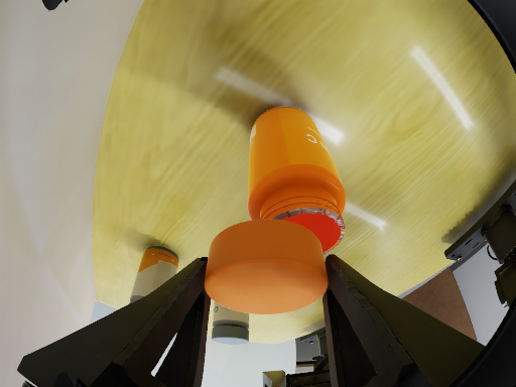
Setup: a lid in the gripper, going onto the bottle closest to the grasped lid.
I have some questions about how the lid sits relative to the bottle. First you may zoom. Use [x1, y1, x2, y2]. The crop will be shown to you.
[130, 140, 370, 380]
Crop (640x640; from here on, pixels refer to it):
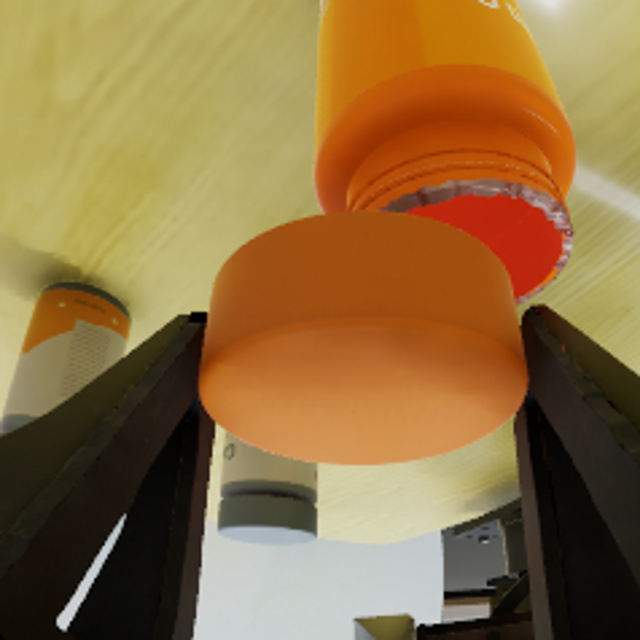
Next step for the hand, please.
Swing the lid's tail end 2.6° away from the viewer, pivoting on its leading end. Move the lid 18 mm to the right. Then guide it straight on.
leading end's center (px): (362, 312)
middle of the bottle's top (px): (462, 263)
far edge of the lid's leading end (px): (376, 381)
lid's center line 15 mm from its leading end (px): (363, 391)
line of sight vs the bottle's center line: 54.6°
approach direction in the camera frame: [-0.01, -0.67, 0.74]
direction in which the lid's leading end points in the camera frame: [0.01, -0.64, 0.77]
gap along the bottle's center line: 7 mm
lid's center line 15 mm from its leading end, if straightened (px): (364, 393)
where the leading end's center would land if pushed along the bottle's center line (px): (361, 277)
